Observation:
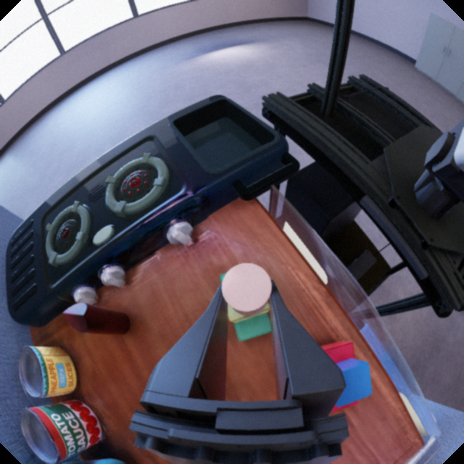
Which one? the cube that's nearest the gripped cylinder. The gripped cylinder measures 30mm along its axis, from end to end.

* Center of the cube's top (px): [244, 297]
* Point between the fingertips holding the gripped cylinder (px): [249, 288]
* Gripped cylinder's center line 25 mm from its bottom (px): [246, 288]
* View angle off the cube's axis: 9°
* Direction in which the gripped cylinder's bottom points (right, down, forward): [0.11, 0.45, 0.89]
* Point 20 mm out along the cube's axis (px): [242, 293]
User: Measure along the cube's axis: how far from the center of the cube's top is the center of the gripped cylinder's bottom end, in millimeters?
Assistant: Can't tell exactly from nearly end-on: roughly 0 to 12 mm. A side view would settle it.
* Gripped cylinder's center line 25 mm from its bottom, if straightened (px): [246, 289]
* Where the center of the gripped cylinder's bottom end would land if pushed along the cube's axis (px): [248, 296]
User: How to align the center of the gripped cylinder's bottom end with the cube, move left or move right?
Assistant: Left
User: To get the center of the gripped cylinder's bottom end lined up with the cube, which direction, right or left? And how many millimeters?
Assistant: Left, 3.2 mm
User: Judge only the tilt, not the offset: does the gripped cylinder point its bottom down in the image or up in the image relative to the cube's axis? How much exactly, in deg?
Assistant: Down, 1°
